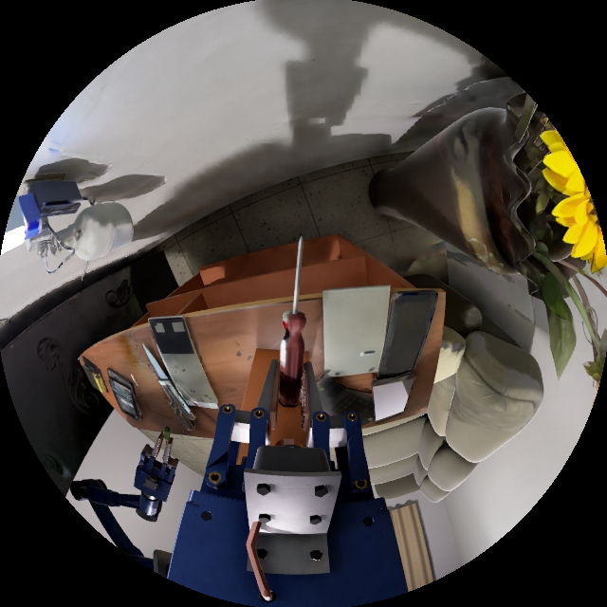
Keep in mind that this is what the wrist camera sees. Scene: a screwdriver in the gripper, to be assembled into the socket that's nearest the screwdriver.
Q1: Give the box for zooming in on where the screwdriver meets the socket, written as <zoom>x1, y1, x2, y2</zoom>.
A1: <zoom>240, 350, 350, 460</zoom>
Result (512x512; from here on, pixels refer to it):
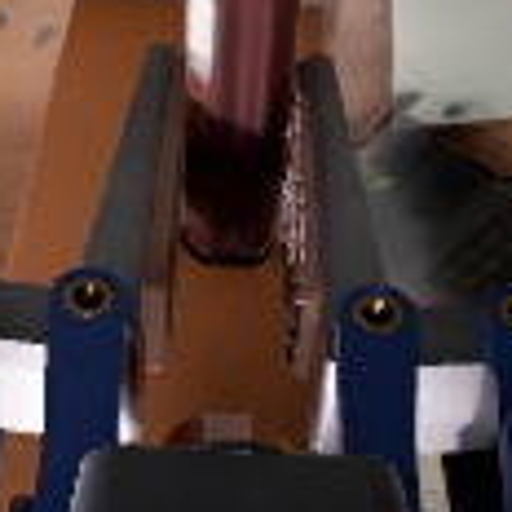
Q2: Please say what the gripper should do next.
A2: Tilt the screwdriver's tail end 5° to the near side, pivoting on its leading end. Shift the screwdriver 4 mm to the far side. Then push it straight in.
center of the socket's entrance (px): [232, 223]
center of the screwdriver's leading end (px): [230, 225]
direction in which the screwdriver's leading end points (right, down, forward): [-0.08, 0.93, 0.35]
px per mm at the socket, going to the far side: 3.8
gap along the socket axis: 5 mm
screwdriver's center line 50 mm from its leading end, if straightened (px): [240, 27]
